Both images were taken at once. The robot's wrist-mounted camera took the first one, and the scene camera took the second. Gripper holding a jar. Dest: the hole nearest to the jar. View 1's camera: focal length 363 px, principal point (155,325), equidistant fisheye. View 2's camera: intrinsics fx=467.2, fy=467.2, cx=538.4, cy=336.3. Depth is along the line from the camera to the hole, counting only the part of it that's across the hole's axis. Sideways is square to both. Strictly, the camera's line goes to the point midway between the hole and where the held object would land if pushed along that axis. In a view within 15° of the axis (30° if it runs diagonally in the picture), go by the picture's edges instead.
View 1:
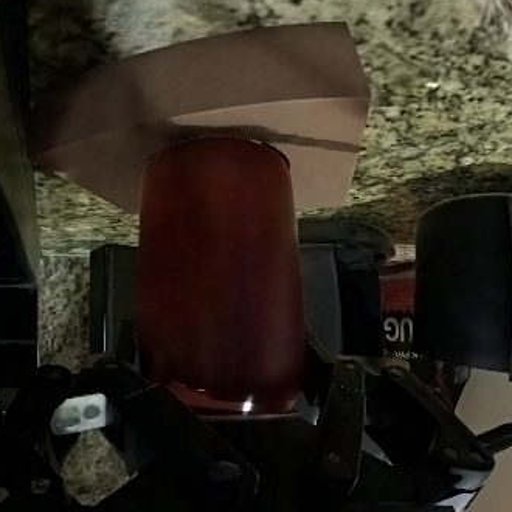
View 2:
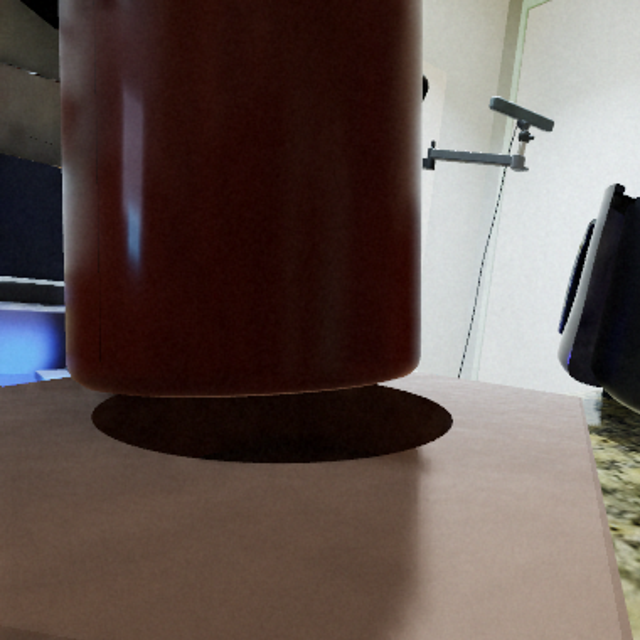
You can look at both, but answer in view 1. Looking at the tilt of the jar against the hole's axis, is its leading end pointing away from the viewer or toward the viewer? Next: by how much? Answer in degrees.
8 degrees away

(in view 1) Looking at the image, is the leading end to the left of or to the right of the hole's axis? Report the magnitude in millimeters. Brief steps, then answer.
Leading end at (215,175), hole at (217,171)
Gap along the axis ≈ 6.1 mm
Pushed straight in, it lands at (215,164)
Its miss has a component of 1.8 px to the left
Scale that way ≈ 2.0 px/mm
Offset = 1.8 / 2.0 = 0.9 mm
Answer: 0.9 mm left

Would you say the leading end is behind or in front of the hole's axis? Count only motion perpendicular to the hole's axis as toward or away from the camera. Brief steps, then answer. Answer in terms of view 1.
View 1: leading end at (215,175), hole at (217,171)
View 2: leading end at (272,376), hole at (300,407)
Let g be the gap along the axis, d the offset away from view 1's camera, and s the offset to the right in view 1
s ≈ -0.9 mm
In view 1 it looks 2.1 mm out along the axis: 0.91 g + 0.41 d = 2.1
In view 2 it looks -7.0 mm across the axis (right is positive): 0.75 d + 0.66 s = -7.0
Solving: g = 6.2 mm, d = -8.5 mm
Answer: in front
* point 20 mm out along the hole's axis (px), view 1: (219,207)
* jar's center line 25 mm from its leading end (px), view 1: (217,221)
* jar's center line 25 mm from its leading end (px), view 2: (271,276)
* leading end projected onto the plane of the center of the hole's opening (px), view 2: (269,400)

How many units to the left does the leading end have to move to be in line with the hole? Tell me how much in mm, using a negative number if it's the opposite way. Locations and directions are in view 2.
-6.9
